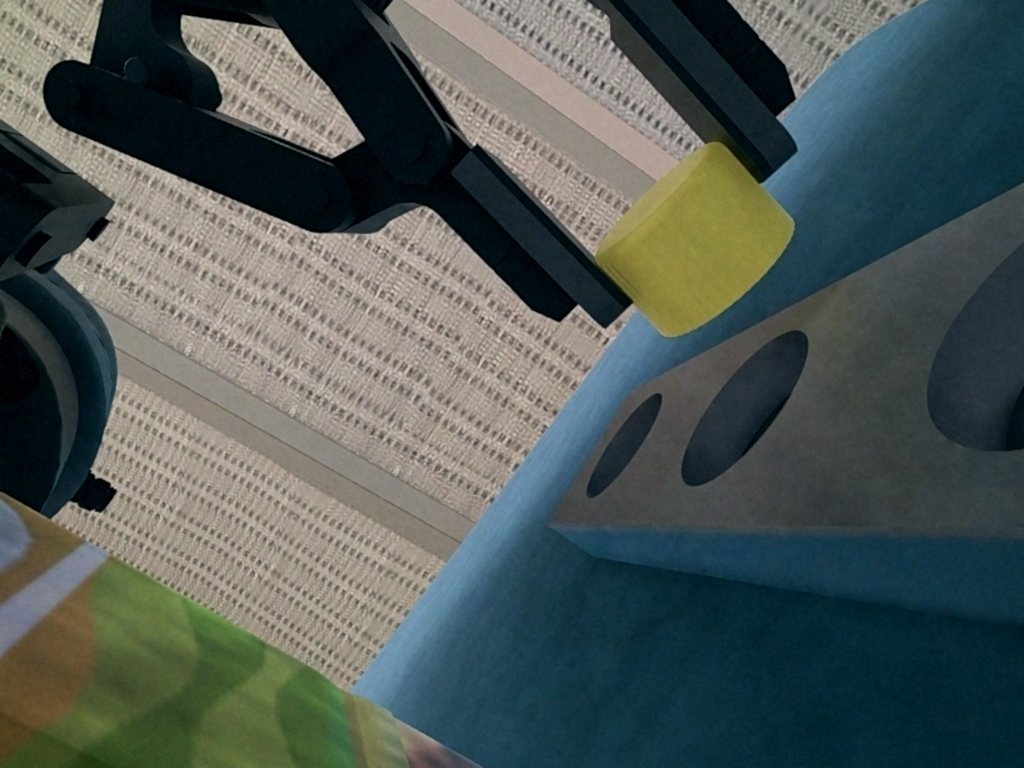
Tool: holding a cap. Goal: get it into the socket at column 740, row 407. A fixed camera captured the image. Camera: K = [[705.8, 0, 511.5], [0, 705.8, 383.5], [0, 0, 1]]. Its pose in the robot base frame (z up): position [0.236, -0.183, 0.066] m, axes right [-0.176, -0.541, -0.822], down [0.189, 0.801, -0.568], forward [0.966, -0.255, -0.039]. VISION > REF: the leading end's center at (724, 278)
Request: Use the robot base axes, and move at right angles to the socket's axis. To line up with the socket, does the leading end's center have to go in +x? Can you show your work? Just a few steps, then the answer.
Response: Move down in the image ≈ 16.4 mm, along [0.47, 0.88, 0.00]
Move away from the camera ≈ -15.7 mm, along [0.88, -0.47, 0.00]
x: 16.4 × 0.47 + -15.7 × 0.88 = -6.1 mm
Answer: No
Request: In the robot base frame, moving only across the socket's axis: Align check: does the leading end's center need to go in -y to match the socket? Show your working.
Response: Move down in the image ≈ 16.4 mm, along [0.47, 0.88, 0.00]
Move away from the camera ≈ -15.7 mm, along [0.88, -0.47, 0.00]
y: 16.4 × 0.88 + -15.7 × -0.47 = 21.8 mm
Answer: No
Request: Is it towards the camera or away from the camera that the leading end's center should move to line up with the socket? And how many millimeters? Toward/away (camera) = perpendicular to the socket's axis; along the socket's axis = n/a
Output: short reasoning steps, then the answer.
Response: Leading end at (724, 278), socket at (740, 407)
Gap along the axis ≈ 12.1 mm
Pushed straight in, it lands at (778, 316)
Its miss has a component of 27.1 px away from the camera
Scale that way ≈ 1.72 px/mm
Offset = 27.1 / 1.72 = 15.8 mm
Answer: Towards, 15.8 mm
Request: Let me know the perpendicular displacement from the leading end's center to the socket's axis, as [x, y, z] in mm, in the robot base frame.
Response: [-6.3, 21.8, 0.0]
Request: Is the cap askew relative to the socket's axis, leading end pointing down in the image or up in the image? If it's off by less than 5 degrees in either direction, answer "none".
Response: Down
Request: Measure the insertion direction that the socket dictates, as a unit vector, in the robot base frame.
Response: [0.00, 0.00, -1.00]
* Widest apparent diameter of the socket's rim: 192 px
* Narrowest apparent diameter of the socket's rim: 61 px
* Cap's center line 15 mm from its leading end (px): (669, 219)
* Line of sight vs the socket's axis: 72 degrees
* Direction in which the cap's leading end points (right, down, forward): [0.71, 0.68, 0.17]
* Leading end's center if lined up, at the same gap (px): (681, 366)
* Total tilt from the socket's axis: 12 degrees
